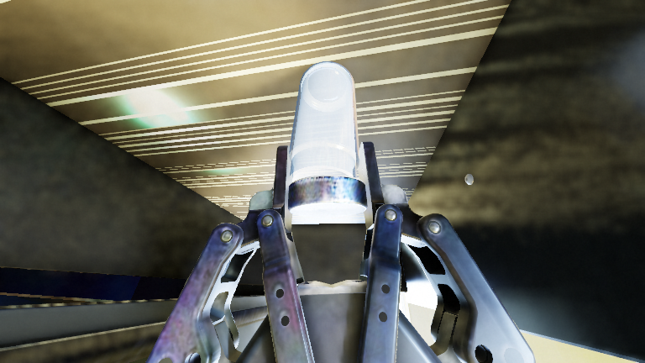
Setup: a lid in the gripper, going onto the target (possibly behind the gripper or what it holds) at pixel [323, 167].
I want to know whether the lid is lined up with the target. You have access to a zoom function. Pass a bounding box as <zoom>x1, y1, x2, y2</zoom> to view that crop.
<zoom>240, 120, 390, 270</zoom>
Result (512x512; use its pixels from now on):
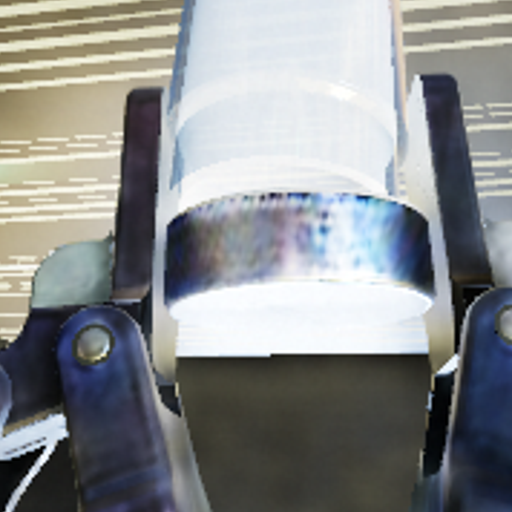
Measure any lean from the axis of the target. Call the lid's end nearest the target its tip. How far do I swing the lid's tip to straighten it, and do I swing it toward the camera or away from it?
9.8°, away from the camera
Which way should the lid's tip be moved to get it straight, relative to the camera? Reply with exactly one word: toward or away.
away
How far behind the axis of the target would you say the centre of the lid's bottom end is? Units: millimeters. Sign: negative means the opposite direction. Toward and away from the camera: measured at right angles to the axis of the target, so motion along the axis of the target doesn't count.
3
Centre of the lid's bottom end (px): [296, 232]
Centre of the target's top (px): [285, 161]
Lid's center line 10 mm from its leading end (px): [298, 290]
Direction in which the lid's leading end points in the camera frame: [-0.03, -0.94, 0.33]
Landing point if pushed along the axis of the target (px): [298, 169]
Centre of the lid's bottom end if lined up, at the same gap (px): [282, 224]
